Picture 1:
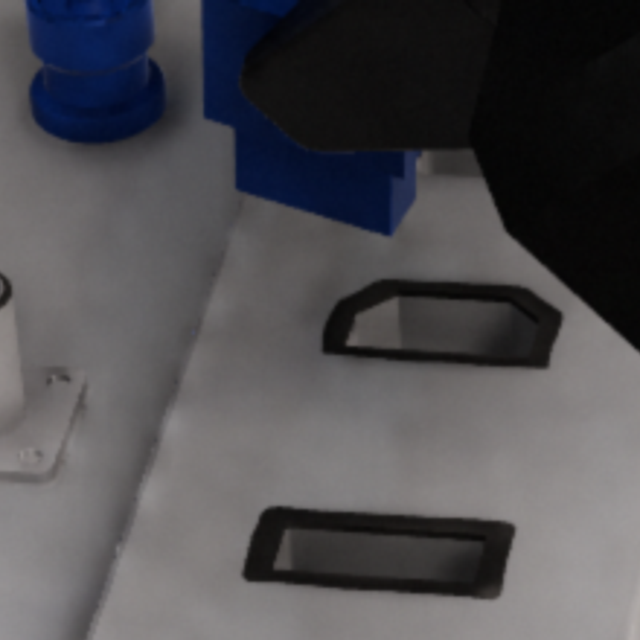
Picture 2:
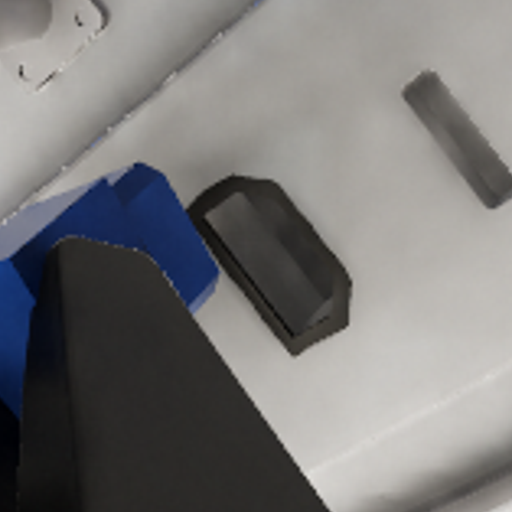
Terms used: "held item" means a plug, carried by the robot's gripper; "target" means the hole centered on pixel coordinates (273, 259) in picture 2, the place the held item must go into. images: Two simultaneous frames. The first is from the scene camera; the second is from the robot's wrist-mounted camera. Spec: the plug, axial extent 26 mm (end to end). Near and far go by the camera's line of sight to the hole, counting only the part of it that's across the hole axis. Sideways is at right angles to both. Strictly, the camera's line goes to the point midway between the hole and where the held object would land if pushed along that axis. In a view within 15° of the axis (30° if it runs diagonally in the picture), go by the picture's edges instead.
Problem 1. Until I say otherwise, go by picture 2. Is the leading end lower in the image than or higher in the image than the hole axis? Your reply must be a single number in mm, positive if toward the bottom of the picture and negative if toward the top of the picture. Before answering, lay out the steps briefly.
Leading end at [164, 231], hole at [273, 259]
Gap along the axis ≈ 15.0 mm
Pushed straight in, it lands at [223, 185]
Its miss has a component of 88.2 px toward the top of the picture
Scale that way ≈ 8.46 px/mm
Offset = 88.2 / 8.46 = 10.4 mm
Final answer: -10.4
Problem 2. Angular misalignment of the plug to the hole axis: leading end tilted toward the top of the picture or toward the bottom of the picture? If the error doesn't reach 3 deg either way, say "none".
Up
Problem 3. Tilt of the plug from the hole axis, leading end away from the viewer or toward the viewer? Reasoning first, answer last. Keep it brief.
Leading end at [164, 231]
10 mm back along its center line: [115, 279]
If it were straight, that would be at [117, 267]
The difference has a component of 10.3 px away from the viewer
At about 7.67 px/mm, that's 10.3 / 7.67 = 1.3 mm
Its tail end leans asin(1.3 / 10) = 7° that way, so its leading end points toward the viewer
Final answer: Toward
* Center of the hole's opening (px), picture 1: [442, 323]
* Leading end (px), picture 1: [329, 187]
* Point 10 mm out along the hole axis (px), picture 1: [437, 239]
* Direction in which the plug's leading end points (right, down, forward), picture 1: [-0.01, 0.69, 0.72]
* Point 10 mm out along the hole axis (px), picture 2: [238, 293]
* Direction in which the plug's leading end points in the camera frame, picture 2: [0.52, -0.39, 0.76]
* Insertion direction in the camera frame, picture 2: [0.50, -0.25, 0.83]
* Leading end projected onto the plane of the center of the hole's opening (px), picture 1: [338, 312]
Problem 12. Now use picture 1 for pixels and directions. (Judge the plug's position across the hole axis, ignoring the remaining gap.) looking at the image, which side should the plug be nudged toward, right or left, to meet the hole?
right
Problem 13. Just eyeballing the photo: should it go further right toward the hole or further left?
It should go further right.
